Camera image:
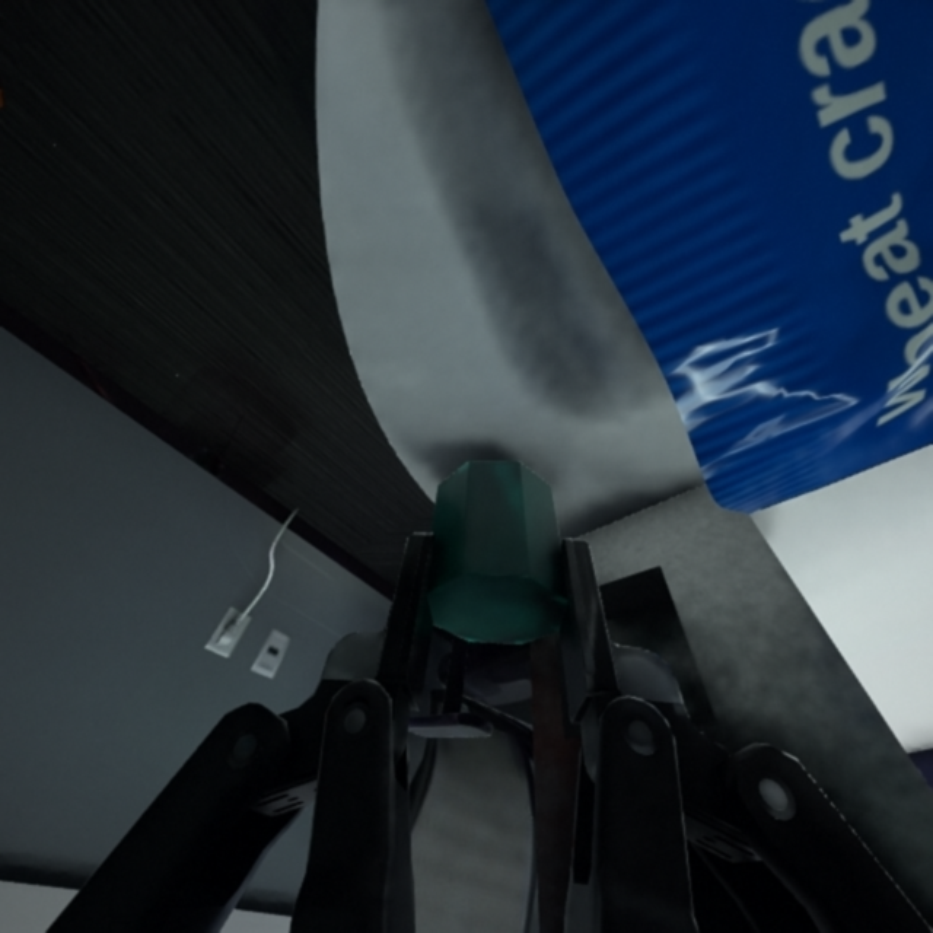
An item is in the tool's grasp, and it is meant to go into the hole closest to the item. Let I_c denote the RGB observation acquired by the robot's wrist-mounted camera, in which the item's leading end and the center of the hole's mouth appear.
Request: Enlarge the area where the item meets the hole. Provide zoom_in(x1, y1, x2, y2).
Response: zoom_in(310, 390, 800, 880)
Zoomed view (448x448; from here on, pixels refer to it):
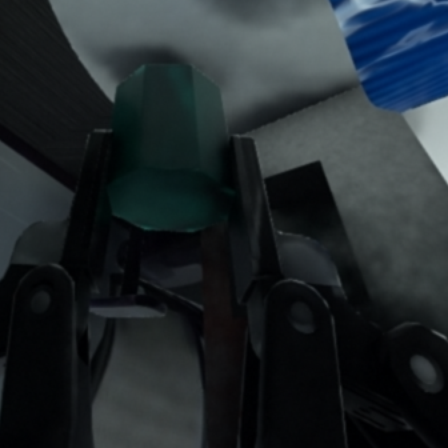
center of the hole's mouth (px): (278, 235)
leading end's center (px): (205, 168)
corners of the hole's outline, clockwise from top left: (221, 192), (319, 159), (372, 304), (231, 321)
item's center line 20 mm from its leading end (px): (164, 144)
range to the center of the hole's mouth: 13.3 cm
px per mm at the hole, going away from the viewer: 3.0
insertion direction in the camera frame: [0.66, 0.62, 0.42]
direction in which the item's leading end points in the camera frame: [0.74, 0.52, 0.43]
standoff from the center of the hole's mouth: 24.2 mm
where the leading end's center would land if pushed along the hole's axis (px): (242, 200)

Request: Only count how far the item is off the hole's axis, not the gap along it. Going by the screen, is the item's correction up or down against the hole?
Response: The correction is down on the screen.

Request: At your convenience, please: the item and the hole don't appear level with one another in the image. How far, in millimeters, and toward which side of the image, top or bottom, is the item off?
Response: Toward the top, 1.0 mm

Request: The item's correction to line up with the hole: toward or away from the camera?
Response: Toward

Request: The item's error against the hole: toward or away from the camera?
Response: Away

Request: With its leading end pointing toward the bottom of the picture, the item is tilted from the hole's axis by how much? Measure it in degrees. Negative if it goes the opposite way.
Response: -8

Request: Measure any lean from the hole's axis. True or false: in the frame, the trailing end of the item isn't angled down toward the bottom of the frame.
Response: False
